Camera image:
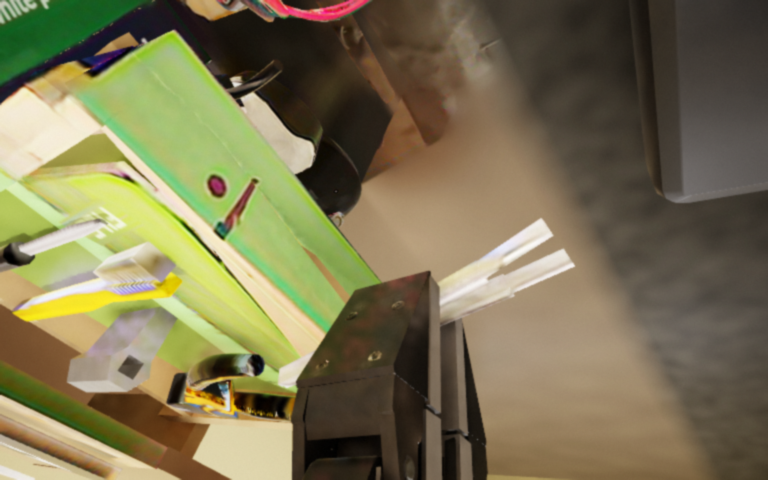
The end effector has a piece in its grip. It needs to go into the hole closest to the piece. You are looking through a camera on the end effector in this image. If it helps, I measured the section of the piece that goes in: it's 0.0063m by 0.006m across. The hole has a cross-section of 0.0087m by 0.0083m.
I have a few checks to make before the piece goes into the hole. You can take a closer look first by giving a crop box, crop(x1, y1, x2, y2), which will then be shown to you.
crop(20, 160, 340, 480)
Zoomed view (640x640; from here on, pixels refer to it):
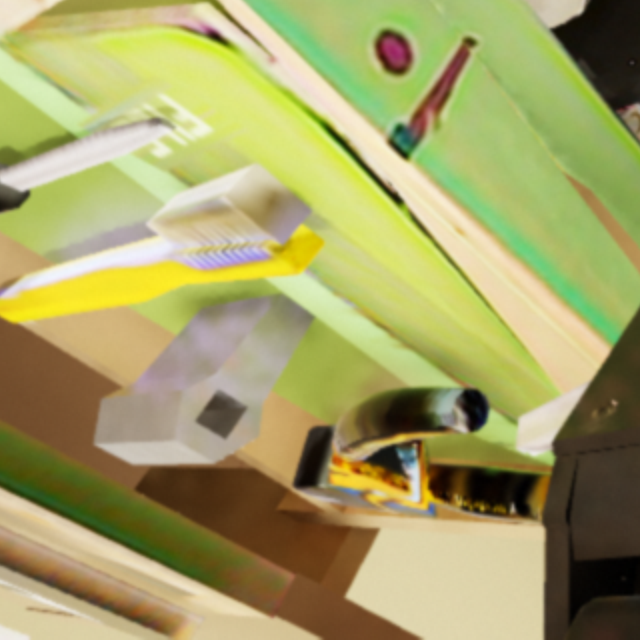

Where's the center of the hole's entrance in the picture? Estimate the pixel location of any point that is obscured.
[222, 414]

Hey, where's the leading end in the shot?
[524, 437]

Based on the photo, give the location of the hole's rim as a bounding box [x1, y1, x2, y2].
[194, 388, 248, 439]

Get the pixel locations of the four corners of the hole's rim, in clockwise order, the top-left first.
[218, 388], [248, 407], [225, 439], [194, 421]

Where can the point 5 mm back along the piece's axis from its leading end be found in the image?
[547, 426]

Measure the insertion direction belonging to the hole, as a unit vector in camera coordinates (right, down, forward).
[-0.84, 0.20, 0.51]

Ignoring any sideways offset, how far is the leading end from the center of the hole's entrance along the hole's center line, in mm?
100 mm

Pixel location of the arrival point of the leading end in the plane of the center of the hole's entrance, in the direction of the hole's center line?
[224, 446]

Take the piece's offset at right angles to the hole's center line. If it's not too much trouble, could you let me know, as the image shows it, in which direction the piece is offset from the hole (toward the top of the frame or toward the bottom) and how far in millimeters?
Toward the bottom of the frame, 7 mm

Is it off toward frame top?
No

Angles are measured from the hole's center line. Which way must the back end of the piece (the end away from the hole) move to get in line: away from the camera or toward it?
Toward it

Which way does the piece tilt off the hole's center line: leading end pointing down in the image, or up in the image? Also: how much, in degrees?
Down, 19 degrees

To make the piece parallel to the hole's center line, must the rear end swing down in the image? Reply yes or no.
Yes

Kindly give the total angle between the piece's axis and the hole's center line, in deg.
20 degrees
